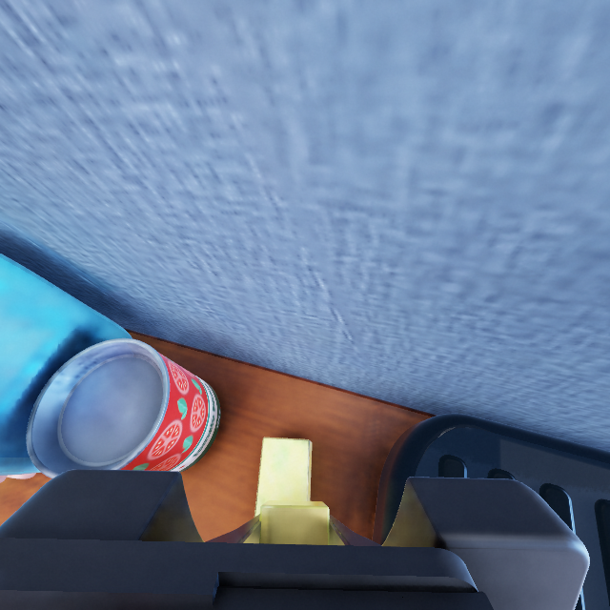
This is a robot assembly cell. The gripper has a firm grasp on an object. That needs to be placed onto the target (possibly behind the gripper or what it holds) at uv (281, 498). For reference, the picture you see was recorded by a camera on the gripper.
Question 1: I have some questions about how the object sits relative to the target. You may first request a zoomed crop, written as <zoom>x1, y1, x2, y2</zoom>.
<zoom>160, 330, 440, 610</zoom>
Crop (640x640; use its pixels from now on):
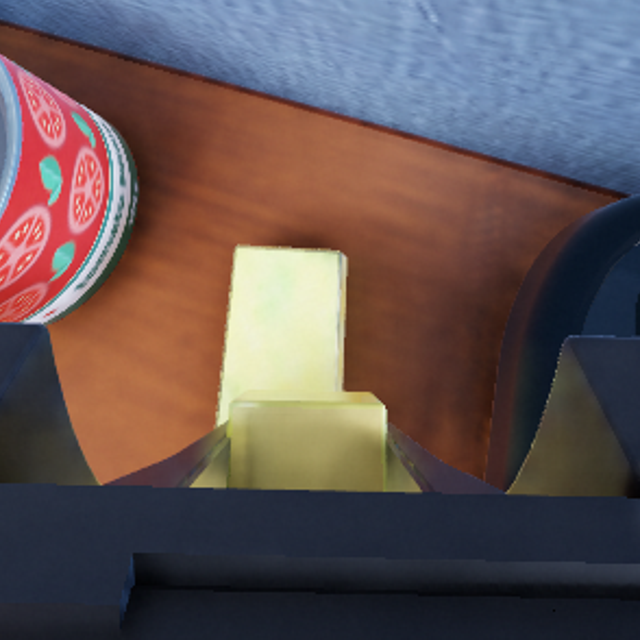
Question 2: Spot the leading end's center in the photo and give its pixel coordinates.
[307, 478]
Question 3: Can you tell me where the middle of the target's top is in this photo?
[277, 384]
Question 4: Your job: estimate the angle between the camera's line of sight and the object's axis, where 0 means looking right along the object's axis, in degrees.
8 deg
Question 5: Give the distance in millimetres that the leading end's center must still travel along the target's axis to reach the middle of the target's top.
Can't tell exactly when looking along the axis: roughly 12 to 32 mm. A side view would settle it.
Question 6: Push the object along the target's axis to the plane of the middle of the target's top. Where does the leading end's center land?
[314, 460]
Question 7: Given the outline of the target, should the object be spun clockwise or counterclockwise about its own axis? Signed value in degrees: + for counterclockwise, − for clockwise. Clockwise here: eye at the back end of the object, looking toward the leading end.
-3
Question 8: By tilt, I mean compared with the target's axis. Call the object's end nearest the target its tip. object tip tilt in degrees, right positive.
-5
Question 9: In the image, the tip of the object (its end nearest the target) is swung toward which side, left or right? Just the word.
left
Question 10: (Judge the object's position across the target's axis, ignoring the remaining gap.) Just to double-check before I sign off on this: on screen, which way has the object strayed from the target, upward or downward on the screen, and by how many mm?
Downward, 15 mm
